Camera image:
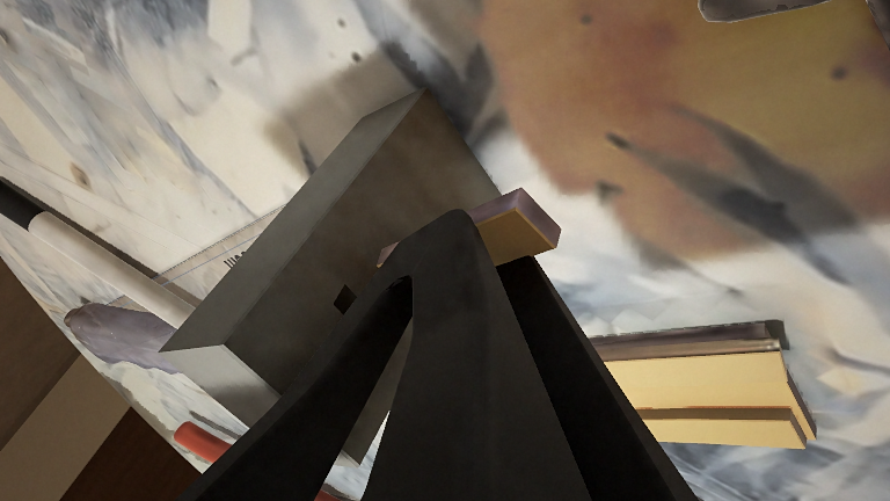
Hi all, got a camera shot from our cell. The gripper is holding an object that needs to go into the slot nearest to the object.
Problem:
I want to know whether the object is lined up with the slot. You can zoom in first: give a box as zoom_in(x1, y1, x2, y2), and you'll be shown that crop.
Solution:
zoom_in(240, 100, 560, 420)
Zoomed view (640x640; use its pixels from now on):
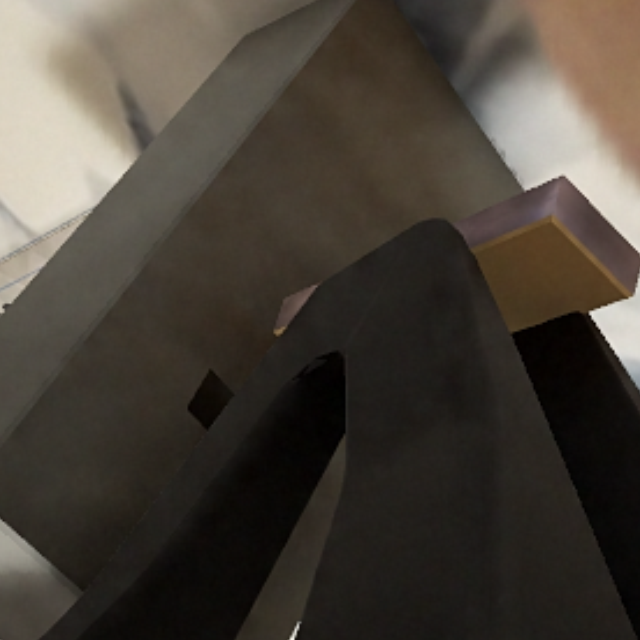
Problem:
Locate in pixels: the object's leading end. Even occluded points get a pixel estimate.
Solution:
(308, 349)
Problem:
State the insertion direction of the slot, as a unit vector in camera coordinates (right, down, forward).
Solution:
[-0.73, 0.16, 0.67]
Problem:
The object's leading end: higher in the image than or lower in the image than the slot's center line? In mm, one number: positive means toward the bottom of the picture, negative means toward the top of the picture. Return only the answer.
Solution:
-6.0
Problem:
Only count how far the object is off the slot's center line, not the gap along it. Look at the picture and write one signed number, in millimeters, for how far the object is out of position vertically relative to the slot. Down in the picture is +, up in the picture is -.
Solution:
-6.0 mm
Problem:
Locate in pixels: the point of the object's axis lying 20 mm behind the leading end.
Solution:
(464, 293)
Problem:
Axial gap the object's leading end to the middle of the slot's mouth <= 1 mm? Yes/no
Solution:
No
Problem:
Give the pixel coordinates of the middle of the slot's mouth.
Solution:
(235, 427)
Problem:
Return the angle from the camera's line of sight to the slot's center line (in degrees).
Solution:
39
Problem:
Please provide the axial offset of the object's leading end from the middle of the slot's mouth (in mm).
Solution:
3.9
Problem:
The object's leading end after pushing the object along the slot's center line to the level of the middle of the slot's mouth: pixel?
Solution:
(281, 355)
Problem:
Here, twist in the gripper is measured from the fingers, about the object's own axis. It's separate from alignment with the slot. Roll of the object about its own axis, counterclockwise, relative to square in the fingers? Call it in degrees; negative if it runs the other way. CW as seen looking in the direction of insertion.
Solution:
0
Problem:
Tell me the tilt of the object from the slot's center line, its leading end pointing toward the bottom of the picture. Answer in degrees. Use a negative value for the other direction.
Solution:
6
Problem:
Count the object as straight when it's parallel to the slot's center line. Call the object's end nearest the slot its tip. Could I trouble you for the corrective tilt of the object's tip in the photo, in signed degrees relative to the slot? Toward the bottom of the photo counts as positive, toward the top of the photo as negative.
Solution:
-6°
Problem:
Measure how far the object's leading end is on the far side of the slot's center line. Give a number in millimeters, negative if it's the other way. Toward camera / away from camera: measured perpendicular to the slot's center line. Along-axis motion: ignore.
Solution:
6.9
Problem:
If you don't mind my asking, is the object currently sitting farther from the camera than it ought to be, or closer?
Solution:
farther
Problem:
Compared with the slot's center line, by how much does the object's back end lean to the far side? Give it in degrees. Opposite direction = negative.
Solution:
0
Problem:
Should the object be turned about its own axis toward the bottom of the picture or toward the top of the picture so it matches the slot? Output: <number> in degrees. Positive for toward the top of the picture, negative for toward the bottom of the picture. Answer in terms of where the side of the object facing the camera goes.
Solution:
8
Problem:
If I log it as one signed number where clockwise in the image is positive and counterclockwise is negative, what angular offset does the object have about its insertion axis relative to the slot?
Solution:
-8°
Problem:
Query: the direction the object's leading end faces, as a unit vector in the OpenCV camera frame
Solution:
[-0.70, 0.26, 0.66]
